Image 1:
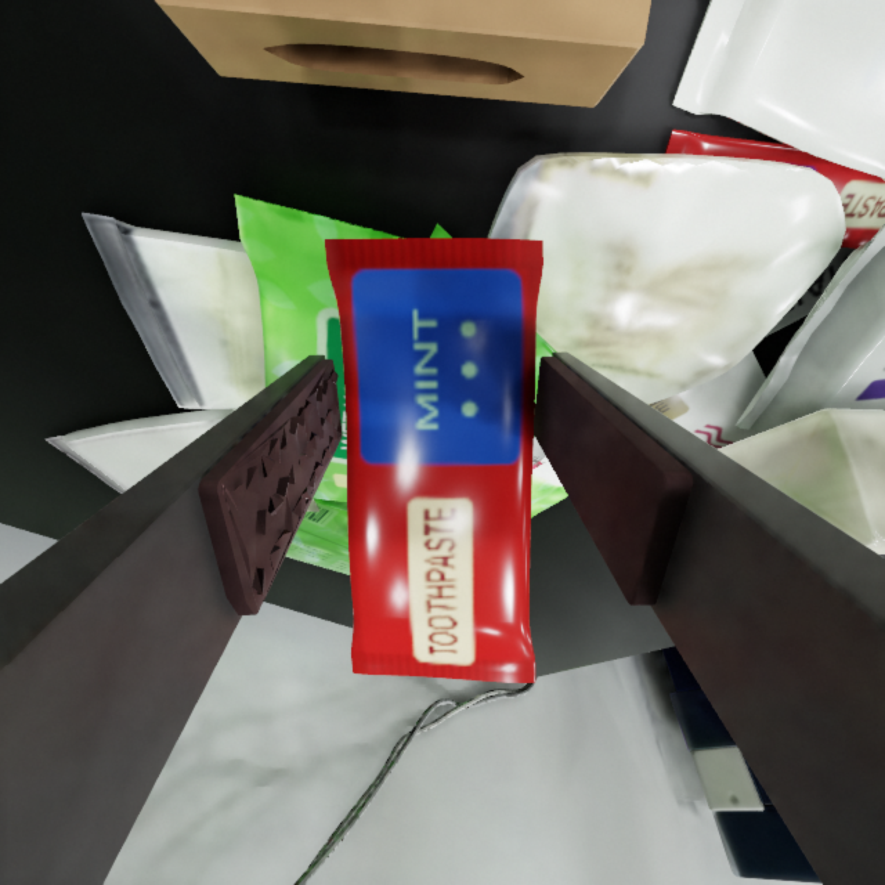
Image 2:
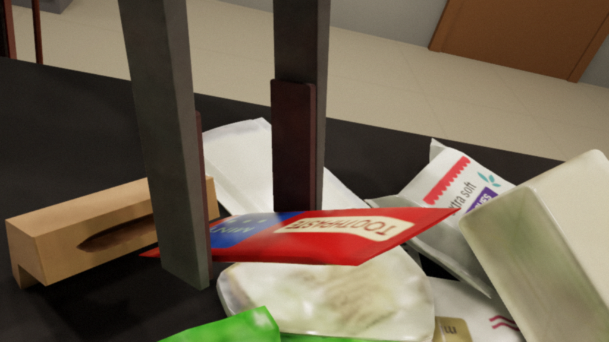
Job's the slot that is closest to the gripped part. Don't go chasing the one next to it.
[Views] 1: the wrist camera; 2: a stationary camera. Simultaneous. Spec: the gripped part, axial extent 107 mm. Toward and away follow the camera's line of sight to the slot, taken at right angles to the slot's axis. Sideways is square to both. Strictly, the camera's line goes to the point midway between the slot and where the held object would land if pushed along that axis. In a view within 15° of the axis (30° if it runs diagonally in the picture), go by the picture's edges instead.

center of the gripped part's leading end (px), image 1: [435, 238]
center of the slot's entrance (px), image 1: [397, 64]
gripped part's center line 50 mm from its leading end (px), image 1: [441, 463]
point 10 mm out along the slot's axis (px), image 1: [396, 124]
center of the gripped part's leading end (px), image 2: [190, 233]
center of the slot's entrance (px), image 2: [135, 228]
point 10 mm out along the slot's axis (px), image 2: [146, 232]
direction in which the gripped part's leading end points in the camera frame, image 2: [-0.72, 0.09, 0.68]
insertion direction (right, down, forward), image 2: [-0.71, -0.11, 0.70]
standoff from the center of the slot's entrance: 30.6 mm
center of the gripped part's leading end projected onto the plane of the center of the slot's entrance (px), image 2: [153, 220]
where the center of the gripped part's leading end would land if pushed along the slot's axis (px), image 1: [443, 66]
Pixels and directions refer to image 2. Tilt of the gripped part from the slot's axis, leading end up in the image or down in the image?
down
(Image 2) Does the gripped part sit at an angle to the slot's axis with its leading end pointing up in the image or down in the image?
down
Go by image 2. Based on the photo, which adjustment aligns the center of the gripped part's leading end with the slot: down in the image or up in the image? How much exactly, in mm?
down, 6.2 mm
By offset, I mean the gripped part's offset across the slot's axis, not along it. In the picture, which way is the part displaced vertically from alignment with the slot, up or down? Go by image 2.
Up
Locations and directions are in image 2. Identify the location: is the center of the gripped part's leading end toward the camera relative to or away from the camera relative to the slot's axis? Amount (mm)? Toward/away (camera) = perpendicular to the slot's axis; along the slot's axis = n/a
away, 6.7 mm
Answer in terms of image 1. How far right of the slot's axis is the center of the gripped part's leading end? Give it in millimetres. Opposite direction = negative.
9.0
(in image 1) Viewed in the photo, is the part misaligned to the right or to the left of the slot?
Right
